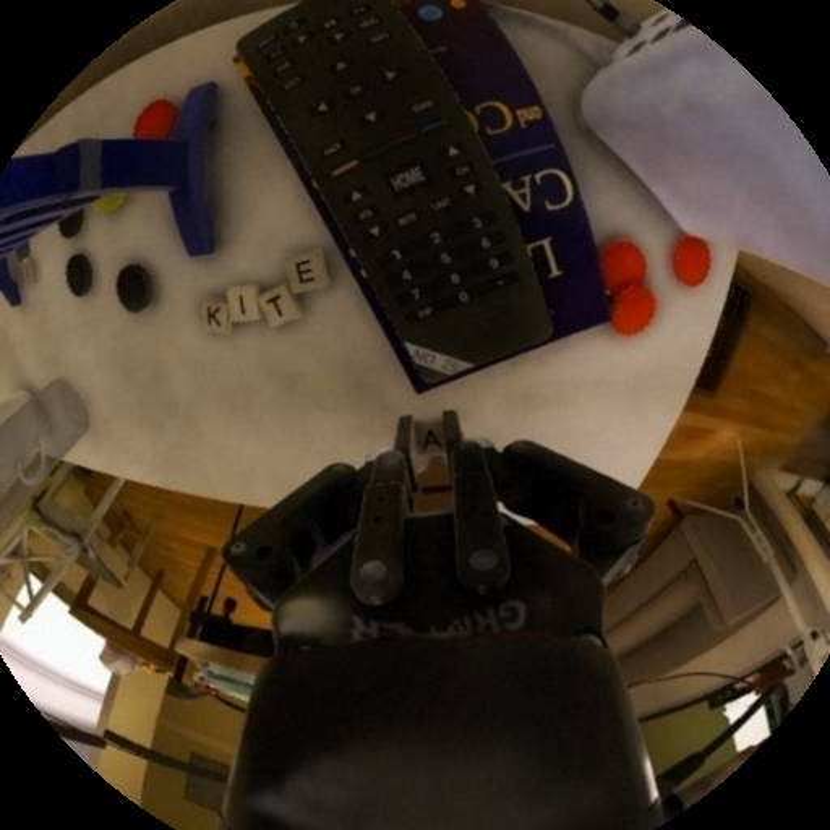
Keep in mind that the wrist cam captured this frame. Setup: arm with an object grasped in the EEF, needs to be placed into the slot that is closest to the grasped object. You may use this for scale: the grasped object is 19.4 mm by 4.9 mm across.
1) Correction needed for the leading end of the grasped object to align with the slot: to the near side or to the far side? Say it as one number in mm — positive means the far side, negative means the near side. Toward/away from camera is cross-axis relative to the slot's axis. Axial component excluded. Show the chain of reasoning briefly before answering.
Leading end at x=433, y=452, slot at x=438, y=489
Gap along the axis ≈ 33.7 mm
Pushed straight in, it lands at x=439, y=494
Its miss has a component of 5.4 px to the near side
Scale that way ≈ 1.23 px/mm
Offset = 5.4 / 1.23 = 4.4 mm
So: +4.4

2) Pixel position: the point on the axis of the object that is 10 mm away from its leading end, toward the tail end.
x=431, y=436

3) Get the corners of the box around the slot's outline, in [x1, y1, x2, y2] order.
[421, 484, 455, 494]

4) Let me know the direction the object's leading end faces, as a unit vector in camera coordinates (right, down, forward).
[0.15, 0.88, 0.45]

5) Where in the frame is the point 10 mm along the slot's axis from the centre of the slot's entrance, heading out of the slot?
x=436, y=477

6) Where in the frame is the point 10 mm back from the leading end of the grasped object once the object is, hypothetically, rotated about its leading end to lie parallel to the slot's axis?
x=431, y=437
